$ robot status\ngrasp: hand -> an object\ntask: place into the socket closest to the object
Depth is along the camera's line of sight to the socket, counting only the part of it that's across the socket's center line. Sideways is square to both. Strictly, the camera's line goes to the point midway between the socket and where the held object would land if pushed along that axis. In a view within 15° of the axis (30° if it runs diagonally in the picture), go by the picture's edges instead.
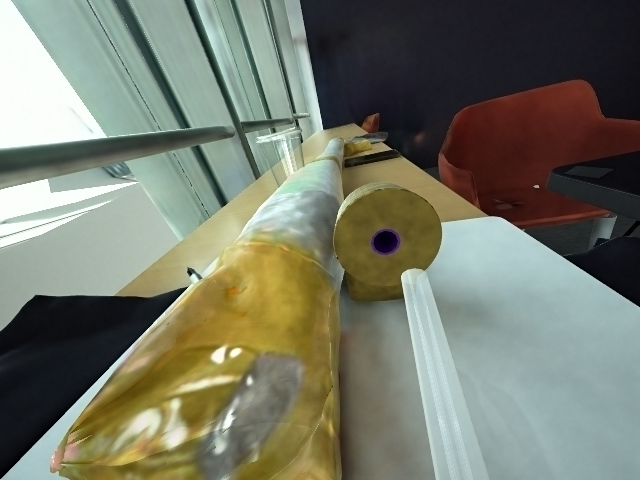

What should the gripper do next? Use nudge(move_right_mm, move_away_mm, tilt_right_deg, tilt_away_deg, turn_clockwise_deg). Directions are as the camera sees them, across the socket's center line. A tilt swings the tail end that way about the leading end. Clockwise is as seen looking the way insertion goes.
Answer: nudge(-2.8, 3.2, 12, -14, 0)
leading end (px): (413, 276)
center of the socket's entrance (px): (385, 242)
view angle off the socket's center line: 24°
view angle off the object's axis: 50°
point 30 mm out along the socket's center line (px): (404, 283)
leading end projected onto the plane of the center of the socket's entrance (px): (388, 232)
